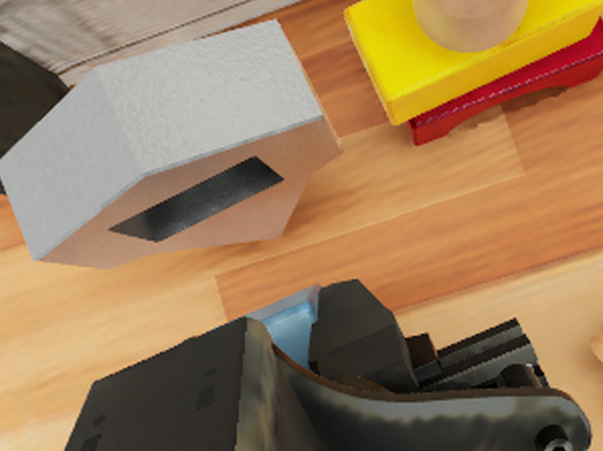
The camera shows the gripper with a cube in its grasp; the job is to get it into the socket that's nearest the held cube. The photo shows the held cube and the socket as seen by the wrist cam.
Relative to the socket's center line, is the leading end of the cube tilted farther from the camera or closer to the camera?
Closer
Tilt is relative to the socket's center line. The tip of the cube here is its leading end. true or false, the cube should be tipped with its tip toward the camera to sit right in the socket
false
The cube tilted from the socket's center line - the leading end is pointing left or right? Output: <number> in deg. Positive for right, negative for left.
-0.4
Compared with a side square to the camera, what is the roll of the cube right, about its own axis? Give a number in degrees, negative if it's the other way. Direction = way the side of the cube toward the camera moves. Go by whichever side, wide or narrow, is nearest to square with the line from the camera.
-12.6
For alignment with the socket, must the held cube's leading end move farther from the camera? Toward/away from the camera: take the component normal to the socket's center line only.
No
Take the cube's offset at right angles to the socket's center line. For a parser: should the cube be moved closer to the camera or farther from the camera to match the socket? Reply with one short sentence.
It should be moved closer to the camera.
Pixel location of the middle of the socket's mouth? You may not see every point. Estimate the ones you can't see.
(202,203)
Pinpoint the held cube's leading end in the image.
(252,316)
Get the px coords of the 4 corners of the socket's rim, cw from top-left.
(104,230), (255,154), (285,179), (158,242)
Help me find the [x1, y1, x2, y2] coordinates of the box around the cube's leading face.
[174, 279, 319, 358]
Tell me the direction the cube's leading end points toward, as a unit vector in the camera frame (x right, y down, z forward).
[-0.41, -0.91, 0.01]
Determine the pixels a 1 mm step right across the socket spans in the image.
4.6
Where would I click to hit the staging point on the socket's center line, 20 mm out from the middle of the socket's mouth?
(239,285)
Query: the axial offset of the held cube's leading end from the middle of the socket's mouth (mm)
26.7 mm
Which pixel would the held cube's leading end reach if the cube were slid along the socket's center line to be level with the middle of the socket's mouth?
(204,207)
